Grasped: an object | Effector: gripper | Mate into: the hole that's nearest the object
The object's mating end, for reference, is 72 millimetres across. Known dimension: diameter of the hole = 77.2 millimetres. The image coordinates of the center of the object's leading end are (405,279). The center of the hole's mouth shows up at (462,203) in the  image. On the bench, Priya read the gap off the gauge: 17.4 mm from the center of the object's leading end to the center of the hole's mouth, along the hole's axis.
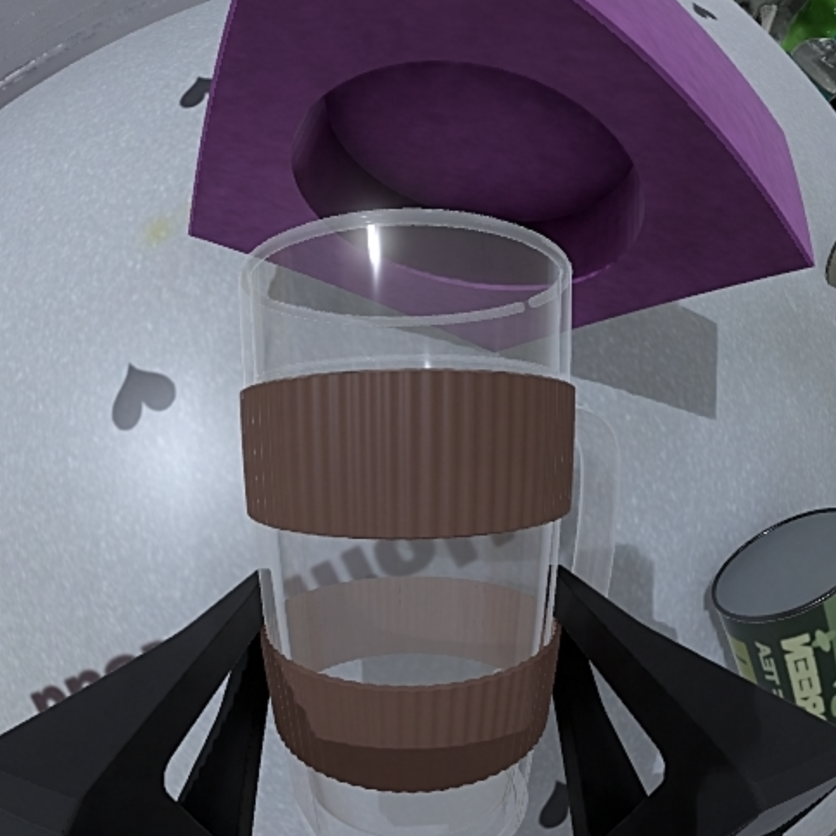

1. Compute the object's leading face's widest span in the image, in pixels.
332 px
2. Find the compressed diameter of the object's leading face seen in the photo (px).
112 px
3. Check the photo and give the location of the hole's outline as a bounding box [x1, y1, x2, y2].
[291, 61, 643, 290]
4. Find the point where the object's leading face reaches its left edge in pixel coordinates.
(244,286)
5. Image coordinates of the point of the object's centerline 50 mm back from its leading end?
(409,507)
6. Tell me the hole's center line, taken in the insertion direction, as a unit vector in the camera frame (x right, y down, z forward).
[0.23, -0.97, 0.11]
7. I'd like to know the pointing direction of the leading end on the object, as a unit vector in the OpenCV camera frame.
[-0.02, -1.00, -0.05]
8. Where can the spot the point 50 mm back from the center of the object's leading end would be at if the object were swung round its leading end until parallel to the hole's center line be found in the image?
(349,503)
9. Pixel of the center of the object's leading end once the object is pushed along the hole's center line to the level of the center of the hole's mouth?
(421,218)
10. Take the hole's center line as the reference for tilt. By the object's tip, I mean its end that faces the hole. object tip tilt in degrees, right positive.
-14
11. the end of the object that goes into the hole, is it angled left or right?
left
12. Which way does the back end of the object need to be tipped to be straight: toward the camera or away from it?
The back end needs to be tipped toward the camera.
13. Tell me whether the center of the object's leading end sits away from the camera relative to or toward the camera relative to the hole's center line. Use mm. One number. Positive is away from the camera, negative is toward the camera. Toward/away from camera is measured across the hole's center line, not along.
9.5
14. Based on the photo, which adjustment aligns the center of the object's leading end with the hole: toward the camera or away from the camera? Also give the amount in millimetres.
Toward, 9.5 mm
